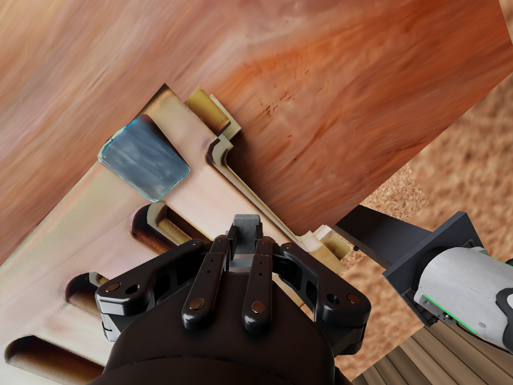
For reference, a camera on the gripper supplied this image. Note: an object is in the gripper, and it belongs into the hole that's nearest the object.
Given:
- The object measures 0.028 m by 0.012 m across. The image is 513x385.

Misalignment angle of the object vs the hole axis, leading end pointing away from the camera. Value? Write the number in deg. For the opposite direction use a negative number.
1

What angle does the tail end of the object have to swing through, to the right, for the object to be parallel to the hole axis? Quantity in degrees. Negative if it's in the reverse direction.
0

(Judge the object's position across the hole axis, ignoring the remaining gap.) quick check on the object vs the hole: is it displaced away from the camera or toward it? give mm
away from the camera, 6.6 mm

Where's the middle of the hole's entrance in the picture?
(243, 262)

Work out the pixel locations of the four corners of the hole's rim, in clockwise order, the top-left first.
(230, 258), (256, 257), (257, 266), (229, 267)

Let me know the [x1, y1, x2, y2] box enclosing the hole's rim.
[229, 257, 257, 267]

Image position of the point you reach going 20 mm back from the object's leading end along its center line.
(246, 234)

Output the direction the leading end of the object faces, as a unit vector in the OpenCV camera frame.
[-0.03, 0.97, 0.23]

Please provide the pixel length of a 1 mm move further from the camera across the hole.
0.6

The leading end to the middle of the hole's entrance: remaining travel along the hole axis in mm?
9.0 mm

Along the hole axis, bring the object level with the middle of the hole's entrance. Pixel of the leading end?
(246, 258)
